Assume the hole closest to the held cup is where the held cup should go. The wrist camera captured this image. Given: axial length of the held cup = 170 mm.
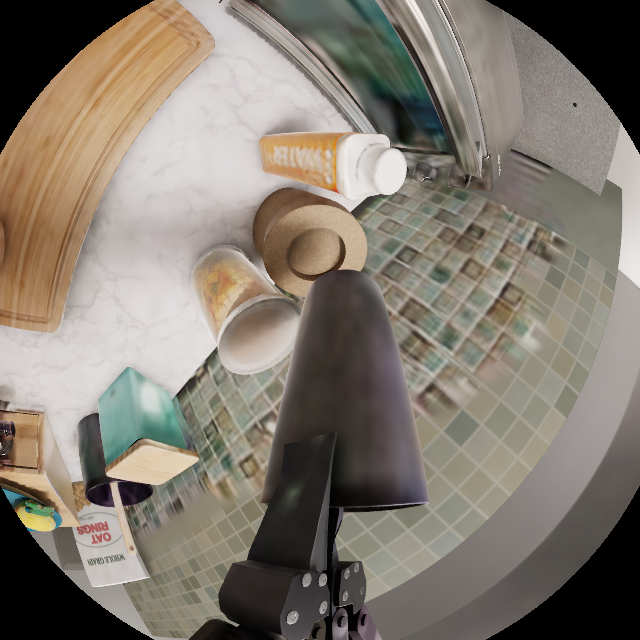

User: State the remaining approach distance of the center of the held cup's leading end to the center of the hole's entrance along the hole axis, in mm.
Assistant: Unclear at this size: probably 93 to 125 mm. A closer look would settle it.
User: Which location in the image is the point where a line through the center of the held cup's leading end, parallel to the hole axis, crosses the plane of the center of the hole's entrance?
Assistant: (325, 250)
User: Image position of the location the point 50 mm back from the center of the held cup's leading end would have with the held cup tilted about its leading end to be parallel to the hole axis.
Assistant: (357, 341)
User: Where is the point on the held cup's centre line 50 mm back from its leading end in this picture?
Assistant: (344, 342)
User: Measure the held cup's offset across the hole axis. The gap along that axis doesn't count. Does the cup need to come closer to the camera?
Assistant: No.
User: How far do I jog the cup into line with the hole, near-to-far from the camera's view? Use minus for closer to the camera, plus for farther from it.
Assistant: +3.6 mm
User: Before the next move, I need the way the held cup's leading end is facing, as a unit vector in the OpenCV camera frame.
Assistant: [0.05, -0.70, 0.71]
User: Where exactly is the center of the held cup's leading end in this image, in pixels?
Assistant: (343, 300)
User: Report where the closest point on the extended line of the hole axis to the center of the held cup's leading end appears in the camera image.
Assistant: (330, 307)
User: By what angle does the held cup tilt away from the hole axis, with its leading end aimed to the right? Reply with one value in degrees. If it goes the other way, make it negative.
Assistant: +11
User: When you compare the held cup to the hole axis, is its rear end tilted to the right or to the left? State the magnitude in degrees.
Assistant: Left, 11°
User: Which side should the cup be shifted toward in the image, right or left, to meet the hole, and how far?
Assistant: Left, 13.2 mm
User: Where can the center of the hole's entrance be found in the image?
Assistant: (316, 255)
